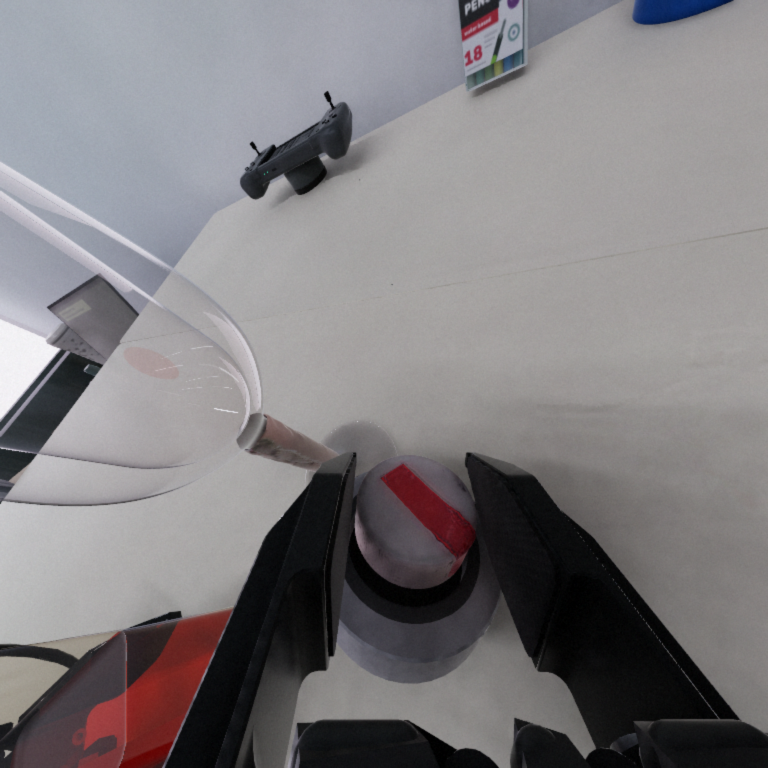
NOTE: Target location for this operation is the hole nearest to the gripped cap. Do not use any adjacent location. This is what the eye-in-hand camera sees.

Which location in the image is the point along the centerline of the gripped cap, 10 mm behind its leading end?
(414,507)
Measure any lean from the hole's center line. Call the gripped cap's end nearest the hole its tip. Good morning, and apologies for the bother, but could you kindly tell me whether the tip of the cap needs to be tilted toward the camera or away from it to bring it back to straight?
Toward
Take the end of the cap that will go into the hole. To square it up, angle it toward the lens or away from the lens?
Toward the lens
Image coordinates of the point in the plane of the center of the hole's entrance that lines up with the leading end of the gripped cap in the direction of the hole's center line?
(409,531)
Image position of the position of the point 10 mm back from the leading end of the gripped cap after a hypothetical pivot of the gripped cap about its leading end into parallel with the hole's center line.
(414,505)
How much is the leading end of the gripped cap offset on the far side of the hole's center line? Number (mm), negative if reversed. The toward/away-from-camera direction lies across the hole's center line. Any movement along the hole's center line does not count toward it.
+1.8
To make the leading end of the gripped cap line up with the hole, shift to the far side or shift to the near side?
near side
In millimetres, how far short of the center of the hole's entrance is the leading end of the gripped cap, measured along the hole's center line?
4.6 mm
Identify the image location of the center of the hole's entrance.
(407,535)
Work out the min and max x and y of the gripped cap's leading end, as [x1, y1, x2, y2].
[354, 476, 466, 589]
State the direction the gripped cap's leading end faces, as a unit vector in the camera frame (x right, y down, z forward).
[-0.08, 0.82, 0.57]
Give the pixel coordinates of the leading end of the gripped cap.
(410,523)
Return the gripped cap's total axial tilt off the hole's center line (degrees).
4
